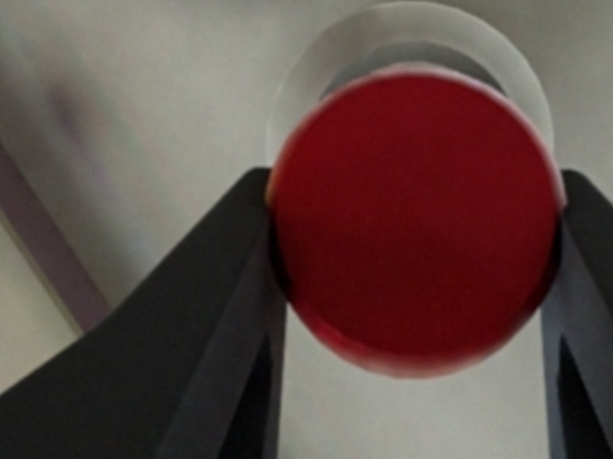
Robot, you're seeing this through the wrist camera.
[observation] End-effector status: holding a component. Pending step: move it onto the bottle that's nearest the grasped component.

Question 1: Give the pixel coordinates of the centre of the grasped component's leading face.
(414, 234)

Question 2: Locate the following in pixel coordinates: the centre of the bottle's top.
(414, 148)

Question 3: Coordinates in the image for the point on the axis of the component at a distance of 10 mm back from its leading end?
(415, 218)

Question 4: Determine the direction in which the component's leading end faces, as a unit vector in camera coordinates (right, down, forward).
[-0.02, 0.31, 0.95]

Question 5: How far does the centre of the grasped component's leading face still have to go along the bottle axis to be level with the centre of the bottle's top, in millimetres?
Can't tell exactly from nearly end-on: probably 7 to 20 mm. A side view would help.

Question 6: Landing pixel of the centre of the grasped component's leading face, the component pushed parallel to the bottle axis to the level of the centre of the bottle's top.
(413, 226)

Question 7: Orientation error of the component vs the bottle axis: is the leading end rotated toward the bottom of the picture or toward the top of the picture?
down

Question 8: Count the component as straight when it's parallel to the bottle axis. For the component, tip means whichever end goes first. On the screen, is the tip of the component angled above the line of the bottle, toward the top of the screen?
No

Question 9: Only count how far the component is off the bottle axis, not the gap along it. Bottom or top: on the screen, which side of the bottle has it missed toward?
bottom

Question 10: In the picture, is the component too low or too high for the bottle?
It's too low in the picture.
